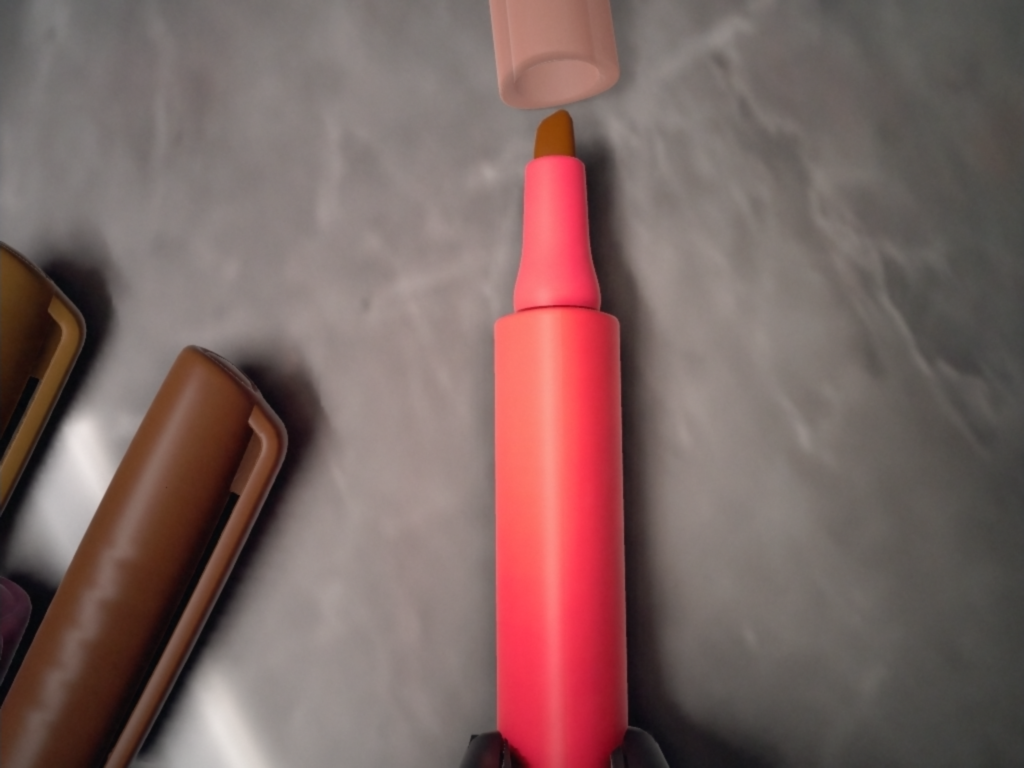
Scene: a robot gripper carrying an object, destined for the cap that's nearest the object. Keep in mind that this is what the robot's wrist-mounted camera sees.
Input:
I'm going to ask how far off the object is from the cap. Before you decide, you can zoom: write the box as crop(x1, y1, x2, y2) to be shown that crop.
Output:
crop(390, 30, 770, 410)
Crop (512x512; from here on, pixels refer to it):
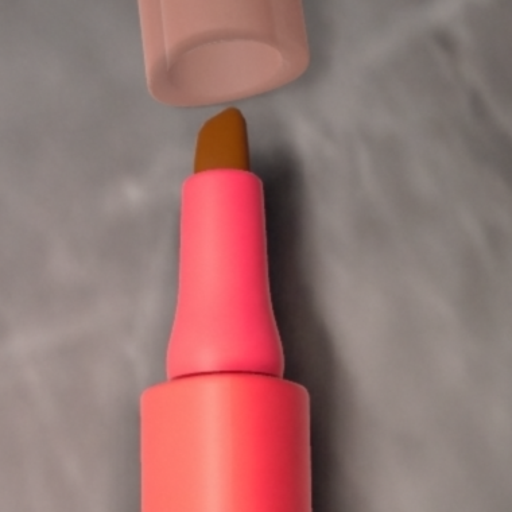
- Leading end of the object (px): (226, 106)
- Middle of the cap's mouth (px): (224, 70)
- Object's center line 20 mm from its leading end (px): (229, 319)
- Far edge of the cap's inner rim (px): (227, 94)
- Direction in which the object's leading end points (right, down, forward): [-0.01, -1.00, 0.09]
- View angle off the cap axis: 65°
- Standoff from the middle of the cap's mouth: 4 mm
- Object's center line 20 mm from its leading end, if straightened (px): (252, 317)
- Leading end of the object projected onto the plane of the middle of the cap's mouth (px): (220, 61)

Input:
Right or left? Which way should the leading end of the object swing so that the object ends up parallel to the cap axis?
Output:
Left

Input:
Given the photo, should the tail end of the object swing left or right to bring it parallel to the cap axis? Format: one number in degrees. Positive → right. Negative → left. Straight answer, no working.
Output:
6

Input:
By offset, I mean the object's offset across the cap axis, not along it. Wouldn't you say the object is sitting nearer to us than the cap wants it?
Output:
Yes

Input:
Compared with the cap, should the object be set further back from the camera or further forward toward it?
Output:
Further back
